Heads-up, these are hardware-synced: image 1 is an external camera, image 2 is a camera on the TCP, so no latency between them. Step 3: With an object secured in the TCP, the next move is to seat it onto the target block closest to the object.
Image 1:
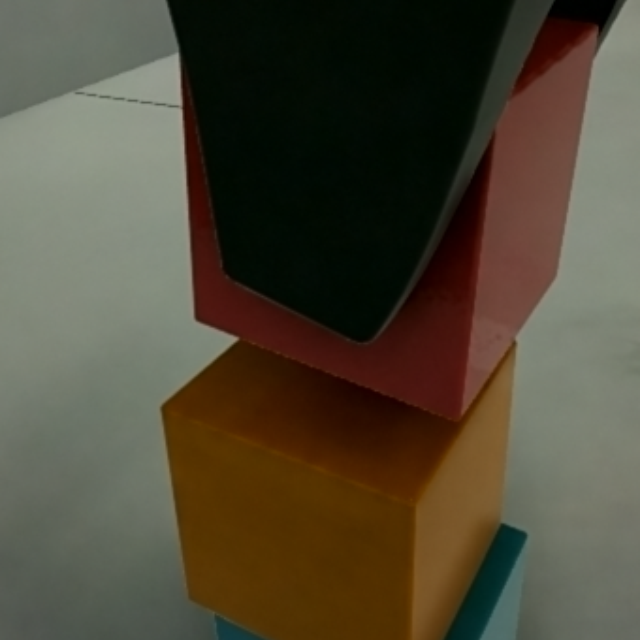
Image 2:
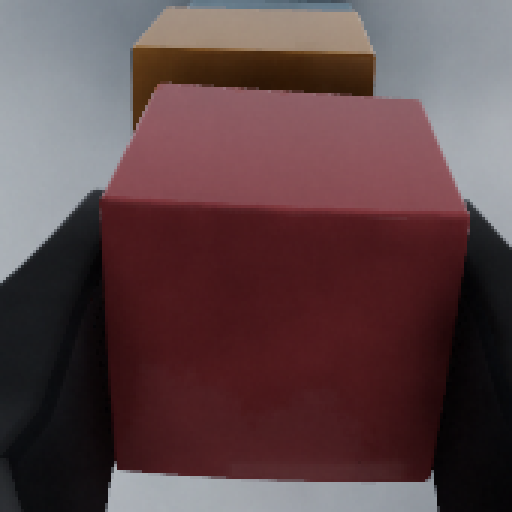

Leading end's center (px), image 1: x=385, y=300
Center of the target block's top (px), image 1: x=348, y=369
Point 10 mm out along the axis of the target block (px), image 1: x=347, y=313
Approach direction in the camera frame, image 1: [0.02, 0.90, 0.44]
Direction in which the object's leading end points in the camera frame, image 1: [-0.03, 0.89, 0.46]
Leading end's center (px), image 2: x=283, y=211
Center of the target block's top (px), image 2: x=250, y=167
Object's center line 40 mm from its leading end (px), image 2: x=280, y=359
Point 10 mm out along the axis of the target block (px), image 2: x=247, y=189
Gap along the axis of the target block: 10.1 mm
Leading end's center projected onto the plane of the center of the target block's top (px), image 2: x=284, y=187
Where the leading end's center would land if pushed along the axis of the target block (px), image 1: x=384, y=356

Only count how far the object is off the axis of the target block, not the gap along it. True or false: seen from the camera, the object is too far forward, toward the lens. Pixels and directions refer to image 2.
False

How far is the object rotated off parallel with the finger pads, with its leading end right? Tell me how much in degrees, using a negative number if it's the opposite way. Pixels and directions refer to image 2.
0.0

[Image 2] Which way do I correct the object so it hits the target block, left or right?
left

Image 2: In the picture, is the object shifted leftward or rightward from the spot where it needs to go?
It's shifted rightward.

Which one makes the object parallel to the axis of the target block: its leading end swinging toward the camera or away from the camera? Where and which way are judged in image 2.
Away

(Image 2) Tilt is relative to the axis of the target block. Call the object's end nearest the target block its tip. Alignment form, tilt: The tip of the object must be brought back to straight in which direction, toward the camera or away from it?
The tip must be brought back 2.9° away from the camera.

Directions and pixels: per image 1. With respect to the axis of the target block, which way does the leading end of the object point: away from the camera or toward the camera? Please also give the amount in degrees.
Away, 1.3°

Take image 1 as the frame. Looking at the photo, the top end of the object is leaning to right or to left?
right

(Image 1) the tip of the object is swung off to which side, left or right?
left
